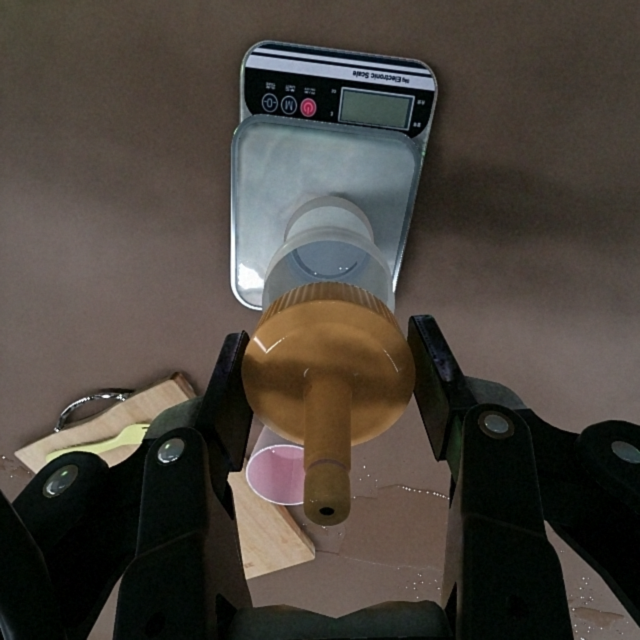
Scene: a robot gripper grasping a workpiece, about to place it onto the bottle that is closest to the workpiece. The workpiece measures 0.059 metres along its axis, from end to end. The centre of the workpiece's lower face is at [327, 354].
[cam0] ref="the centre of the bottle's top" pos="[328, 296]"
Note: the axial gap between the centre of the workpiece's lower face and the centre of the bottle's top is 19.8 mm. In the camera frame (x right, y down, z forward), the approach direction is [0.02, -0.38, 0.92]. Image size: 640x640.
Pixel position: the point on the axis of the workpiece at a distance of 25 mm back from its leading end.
[327, 397]
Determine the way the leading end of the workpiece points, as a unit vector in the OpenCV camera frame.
[0.03, -0.38, 0.92]
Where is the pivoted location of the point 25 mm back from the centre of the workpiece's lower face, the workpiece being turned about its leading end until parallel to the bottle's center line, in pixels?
[327, 396]
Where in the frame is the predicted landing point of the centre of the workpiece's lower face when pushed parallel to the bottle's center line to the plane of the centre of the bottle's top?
[327, 331]
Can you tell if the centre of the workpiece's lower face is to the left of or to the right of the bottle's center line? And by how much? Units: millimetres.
0 mm
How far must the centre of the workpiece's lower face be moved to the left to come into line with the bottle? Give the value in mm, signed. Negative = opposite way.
0
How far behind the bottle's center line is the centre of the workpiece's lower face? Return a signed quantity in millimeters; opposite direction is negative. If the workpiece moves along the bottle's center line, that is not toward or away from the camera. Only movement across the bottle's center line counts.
15
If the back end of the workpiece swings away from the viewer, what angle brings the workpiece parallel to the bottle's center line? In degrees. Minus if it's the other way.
0
